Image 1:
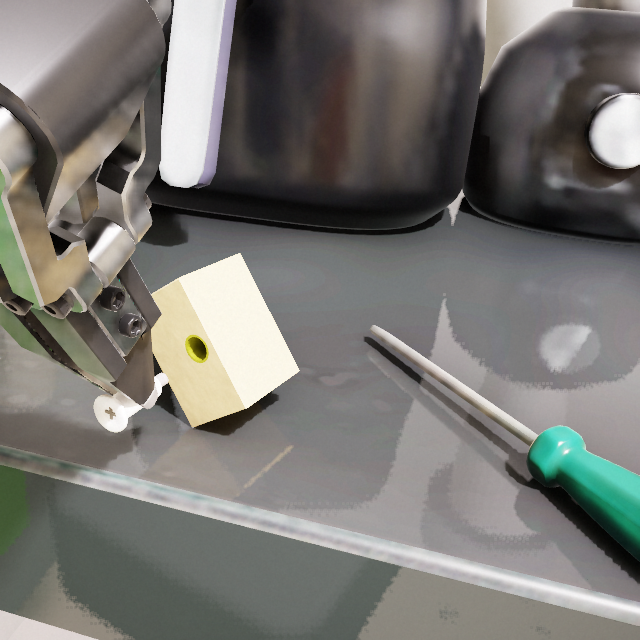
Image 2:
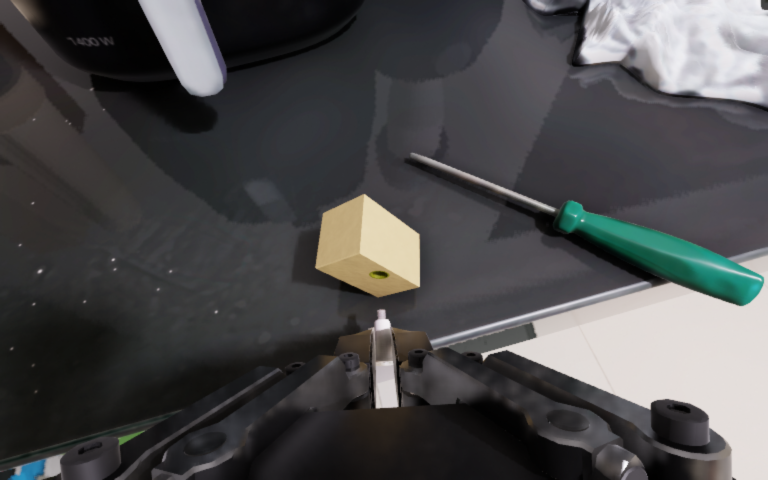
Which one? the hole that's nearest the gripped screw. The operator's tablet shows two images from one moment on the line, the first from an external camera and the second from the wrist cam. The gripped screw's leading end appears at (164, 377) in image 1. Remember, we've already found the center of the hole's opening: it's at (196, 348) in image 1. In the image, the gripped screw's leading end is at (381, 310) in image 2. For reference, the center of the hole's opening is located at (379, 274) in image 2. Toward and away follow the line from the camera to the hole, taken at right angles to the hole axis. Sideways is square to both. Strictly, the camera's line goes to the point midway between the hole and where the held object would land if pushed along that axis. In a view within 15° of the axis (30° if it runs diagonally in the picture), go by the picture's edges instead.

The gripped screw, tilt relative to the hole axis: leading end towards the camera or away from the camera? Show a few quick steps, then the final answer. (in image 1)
If it were straight, the gripped screw would be seen about 52° from end-on
It's seen about 47° from end-on
Its rear end leans 52 - 47 = 5° towards the camera, so its leading end points away from the camera
Answer: away
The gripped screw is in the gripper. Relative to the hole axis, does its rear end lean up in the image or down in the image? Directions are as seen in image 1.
down
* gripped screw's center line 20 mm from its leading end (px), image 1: (117, 408)
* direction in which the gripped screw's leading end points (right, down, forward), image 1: [0.44, -0.35, 0.83]
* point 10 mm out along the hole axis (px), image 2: (378, 295)
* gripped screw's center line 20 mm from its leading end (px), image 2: (383, 355)
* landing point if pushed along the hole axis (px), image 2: (382, 277)
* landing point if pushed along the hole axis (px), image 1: (200, 357)
